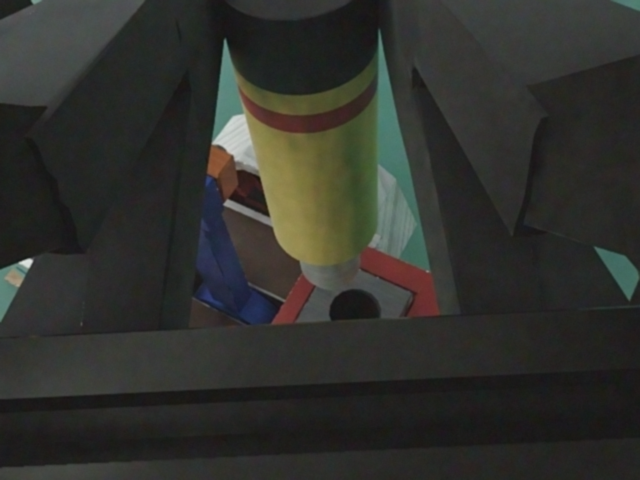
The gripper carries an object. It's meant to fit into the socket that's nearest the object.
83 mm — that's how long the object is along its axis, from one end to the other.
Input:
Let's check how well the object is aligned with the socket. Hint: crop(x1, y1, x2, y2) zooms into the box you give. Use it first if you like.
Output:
crop(220, 100, 540, 420)
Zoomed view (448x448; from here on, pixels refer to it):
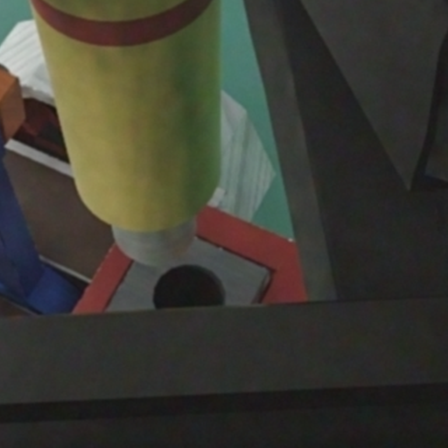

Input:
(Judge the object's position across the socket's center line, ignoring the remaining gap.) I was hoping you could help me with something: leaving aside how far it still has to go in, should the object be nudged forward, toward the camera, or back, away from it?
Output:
back

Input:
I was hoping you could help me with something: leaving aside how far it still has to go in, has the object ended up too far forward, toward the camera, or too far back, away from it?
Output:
forward

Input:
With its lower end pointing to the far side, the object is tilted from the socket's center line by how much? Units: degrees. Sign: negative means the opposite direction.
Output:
-1

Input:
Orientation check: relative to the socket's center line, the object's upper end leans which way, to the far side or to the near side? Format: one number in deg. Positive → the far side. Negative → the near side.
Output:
1

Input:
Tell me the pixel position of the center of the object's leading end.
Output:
(155, 235)

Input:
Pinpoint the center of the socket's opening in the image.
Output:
(189, 296)

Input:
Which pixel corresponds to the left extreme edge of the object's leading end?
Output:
(118, 238)

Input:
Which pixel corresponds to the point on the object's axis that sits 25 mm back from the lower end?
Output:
(145, 153)

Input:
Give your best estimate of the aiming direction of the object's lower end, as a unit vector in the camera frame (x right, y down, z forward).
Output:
[0.07, 0.51, 0.85]

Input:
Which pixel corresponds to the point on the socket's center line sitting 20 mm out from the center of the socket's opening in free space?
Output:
(186, 252)

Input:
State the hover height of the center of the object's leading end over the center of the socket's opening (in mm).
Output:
33.1

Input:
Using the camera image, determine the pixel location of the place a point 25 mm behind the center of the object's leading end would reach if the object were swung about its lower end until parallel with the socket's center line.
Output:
(146, 156)

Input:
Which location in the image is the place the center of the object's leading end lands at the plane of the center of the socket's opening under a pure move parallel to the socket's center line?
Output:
(164, 311)
